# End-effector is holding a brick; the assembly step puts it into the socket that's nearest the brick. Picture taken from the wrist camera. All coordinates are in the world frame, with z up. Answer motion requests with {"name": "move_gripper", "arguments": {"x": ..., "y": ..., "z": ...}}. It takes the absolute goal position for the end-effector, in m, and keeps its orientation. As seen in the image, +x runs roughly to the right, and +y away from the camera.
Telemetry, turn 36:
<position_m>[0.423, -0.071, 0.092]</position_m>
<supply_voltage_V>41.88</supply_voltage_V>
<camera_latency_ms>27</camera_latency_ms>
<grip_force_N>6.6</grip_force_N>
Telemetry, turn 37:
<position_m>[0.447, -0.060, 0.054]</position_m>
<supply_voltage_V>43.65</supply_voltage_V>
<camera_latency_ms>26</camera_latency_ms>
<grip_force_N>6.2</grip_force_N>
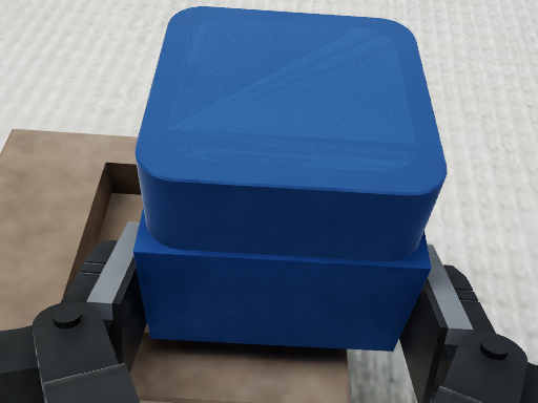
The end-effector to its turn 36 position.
{"name": "move_gripper", "arguments": {"x": 0.423, "y": -0.071, "z": 0.092}}

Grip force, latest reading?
6.2 N

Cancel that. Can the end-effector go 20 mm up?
{"name": "move_gripper", "arguments": {"x": 0.447, "y": -0.060, "z": 0.074}}

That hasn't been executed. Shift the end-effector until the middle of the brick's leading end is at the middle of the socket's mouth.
{"name": "move_gripper", "arguments": {"x": 0.420, "y": -0.054, "z": 0.046}}
